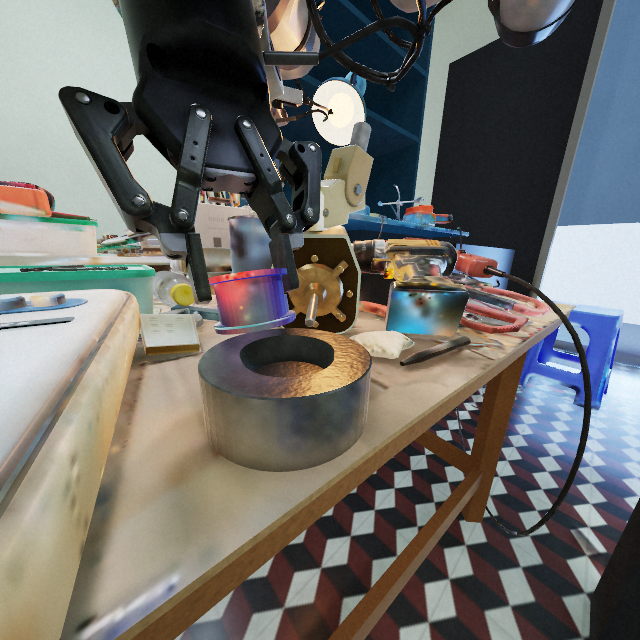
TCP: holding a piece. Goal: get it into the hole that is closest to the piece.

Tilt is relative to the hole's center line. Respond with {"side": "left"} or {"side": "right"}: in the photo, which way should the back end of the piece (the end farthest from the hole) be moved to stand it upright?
{"side": "right"}
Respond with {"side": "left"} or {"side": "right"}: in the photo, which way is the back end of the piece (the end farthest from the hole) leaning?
{"side": "left"}
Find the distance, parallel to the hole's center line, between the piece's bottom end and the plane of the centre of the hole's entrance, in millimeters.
8 mm
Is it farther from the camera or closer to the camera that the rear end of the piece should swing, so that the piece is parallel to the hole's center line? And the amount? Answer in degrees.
8° closer
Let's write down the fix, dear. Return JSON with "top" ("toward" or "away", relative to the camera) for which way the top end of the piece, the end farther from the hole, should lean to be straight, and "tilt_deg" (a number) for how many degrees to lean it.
{"top": "toward", "tilt_deg": 8}
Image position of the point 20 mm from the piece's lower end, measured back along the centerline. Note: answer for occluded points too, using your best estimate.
(251, 295)
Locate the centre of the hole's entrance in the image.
(288, 351)
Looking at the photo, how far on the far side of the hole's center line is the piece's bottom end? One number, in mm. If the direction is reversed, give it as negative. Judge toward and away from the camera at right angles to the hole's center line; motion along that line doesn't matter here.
+30
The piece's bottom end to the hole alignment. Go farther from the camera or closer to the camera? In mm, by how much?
30 mm closer
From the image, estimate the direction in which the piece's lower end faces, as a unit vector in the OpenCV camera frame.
[0.15, 0.98, 0.15]
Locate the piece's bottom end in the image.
(257, 324)
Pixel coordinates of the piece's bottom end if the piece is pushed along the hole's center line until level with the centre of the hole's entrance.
(257, 336)
